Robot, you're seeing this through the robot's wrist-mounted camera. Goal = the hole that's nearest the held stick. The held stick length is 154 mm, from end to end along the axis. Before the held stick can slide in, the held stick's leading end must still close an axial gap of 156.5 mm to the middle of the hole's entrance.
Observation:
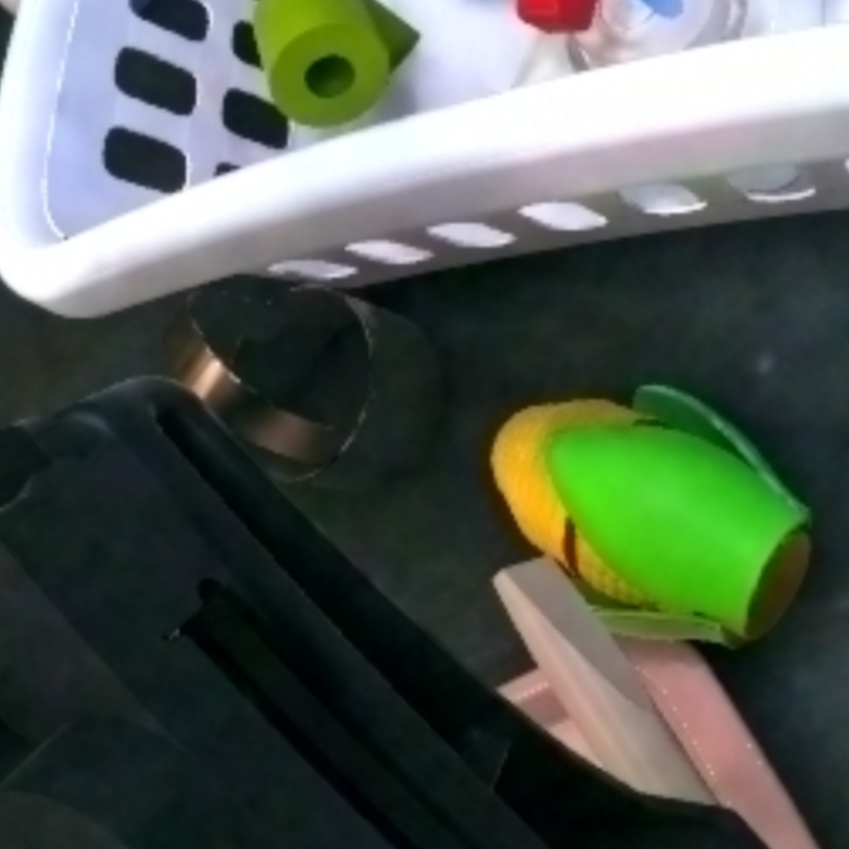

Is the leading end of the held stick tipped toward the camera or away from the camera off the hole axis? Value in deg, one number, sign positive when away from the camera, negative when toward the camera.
-18
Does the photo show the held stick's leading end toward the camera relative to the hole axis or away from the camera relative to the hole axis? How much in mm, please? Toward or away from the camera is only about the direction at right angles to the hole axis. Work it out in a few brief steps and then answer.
Leading end at [520, 565], hole at [330, 76]
Gap along the axis ≈ 156.5 mm
Pushed straight in, it lands at [333, 82]
Its miss has a component of 6.2 px away from the camera
Scale that way ≈ 3.14 px/mm
Offset = 6.2 / 3.14 = 2.0 mm
So: away, 2.0 mm
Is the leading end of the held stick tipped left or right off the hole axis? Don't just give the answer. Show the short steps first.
Leading end at [520, 565]
30 mm back along its center line: [621, 724]
If it were straight, that would be at [587, 729]
The difference has a component of 34.4 px right
At about 6.56 px/mm, that's 34.4 / 6.56 = 5.2 mm
Its tail end leans asin(5.2 / 30) = 10° that way, so its leading end points left
So: left
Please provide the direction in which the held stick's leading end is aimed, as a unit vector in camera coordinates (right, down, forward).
[-0.54, -0.83, 0.18]
